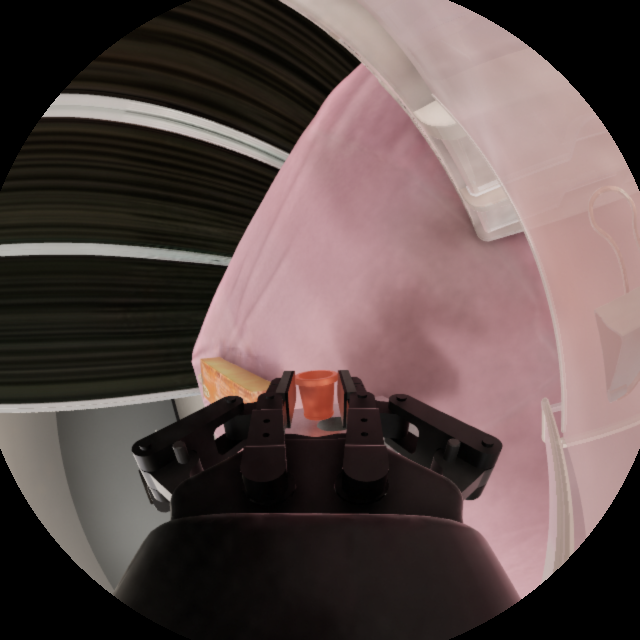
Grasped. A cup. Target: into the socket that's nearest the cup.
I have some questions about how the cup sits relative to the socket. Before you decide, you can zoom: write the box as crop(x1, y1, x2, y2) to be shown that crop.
crop(270, 320, 390, 440)
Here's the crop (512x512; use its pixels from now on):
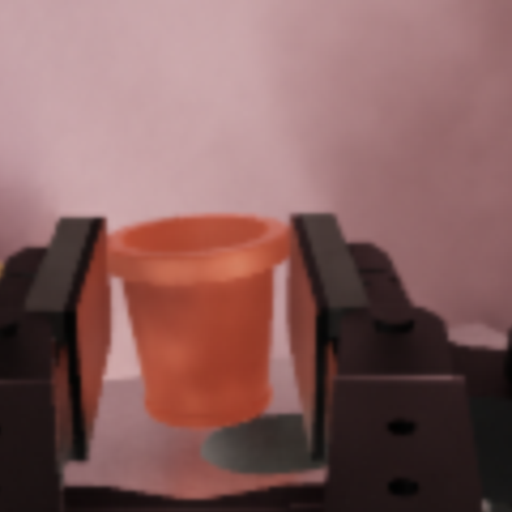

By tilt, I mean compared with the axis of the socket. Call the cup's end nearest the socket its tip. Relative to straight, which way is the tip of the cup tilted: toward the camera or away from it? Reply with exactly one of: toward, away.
away

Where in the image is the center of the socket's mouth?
[283, 442]

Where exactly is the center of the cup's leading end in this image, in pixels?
[208, 404]

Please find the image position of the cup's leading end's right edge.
[273, 399]

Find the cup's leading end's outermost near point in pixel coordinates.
[208, 430]

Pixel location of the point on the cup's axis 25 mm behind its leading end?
[196, 260]

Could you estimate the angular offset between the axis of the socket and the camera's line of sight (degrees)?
68 deg

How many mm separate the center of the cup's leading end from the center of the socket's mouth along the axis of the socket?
6.3 mm

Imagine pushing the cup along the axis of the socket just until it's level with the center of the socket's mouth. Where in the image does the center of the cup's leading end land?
[212, 438]

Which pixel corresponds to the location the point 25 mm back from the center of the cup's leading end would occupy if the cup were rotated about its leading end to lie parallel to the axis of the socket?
[194, 258]

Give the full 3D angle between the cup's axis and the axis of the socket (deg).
4 deg
